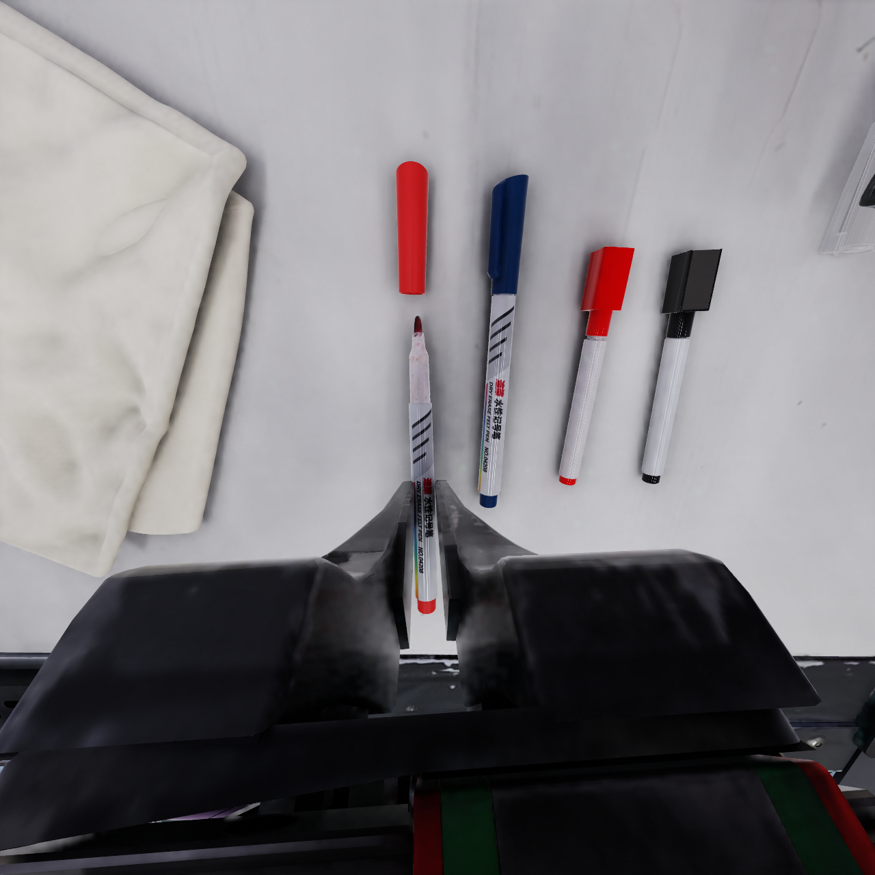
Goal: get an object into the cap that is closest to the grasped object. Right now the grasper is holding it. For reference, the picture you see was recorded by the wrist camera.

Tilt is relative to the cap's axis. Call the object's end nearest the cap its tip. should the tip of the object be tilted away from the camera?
no
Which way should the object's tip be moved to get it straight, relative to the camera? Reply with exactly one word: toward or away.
toward
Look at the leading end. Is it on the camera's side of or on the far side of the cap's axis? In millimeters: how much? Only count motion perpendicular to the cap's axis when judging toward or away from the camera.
Unclear from this view: probably between 12.0 mm to the camera's side and 6.0 mm to the far side. A closer look or another angle would help.
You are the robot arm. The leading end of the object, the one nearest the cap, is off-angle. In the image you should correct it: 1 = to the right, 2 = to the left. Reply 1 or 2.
1
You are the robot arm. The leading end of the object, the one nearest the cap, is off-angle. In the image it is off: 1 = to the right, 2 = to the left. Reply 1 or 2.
2
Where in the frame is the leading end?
(417, 315)
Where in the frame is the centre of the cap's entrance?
(412, 293)
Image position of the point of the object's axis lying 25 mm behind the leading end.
(419, 376)
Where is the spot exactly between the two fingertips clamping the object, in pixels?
(422, 480)
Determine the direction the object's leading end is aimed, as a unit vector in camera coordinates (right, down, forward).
[-0.02, -0.99, -0.17]
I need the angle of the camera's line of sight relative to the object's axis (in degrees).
78
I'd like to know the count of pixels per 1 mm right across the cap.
2.4
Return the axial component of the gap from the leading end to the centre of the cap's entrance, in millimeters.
8.7
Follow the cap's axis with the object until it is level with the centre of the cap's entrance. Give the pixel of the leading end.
(417, 293)
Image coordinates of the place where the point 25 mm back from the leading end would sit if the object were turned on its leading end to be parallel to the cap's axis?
(417, 376)
